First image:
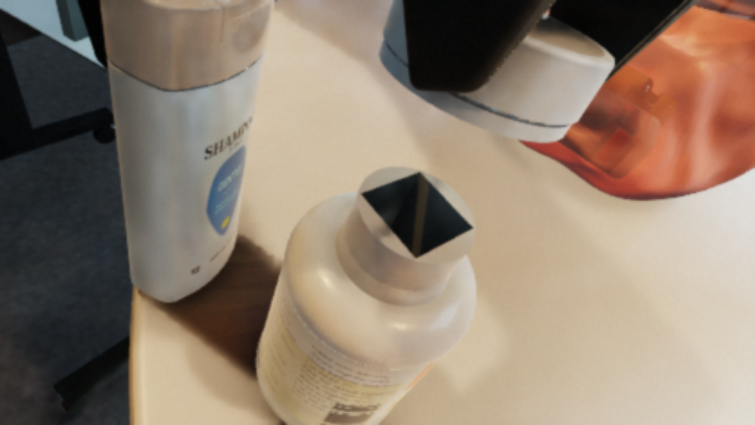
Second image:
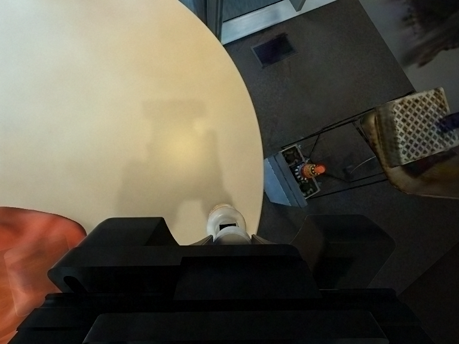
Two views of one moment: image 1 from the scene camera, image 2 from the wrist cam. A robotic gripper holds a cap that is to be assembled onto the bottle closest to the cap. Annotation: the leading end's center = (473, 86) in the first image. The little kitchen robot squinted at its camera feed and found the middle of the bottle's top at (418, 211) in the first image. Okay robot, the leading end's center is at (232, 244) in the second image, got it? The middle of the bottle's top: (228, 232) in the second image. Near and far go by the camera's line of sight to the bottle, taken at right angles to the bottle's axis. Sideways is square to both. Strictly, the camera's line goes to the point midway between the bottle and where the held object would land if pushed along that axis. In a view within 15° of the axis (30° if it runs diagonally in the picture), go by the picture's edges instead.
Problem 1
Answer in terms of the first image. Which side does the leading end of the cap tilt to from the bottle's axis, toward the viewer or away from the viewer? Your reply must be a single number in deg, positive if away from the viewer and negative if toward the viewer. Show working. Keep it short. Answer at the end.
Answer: Leading end at (473, 86)
10 mm back along its center line: (498, 35)
If it were straight, that would be at (499, 38)
The difference has a component of 3.5 px away from the viewer
At about 2.08 px/mm, that's 3.5 / 2.08 = 1.7 mm
Its tail end leans asin(1.7 / 10) = 10° that way, so its leading end points toward the viewer
So: -10
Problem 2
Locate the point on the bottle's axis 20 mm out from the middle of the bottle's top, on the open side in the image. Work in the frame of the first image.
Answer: (453, 150)
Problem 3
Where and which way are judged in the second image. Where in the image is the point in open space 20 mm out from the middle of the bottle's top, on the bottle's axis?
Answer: (229, 237)
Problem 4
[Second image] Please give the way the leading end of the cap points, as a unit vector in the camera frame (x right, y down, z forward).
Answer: [0.02, -0.02, 1.00]
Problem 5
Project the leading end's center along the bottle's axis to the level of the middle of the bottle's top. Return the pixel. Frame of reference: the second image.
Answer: (229, 234)
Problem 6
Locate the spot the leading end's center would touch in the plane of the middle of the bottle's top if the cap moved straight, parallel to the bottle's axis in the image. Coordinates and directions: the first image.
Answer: (408, 205)
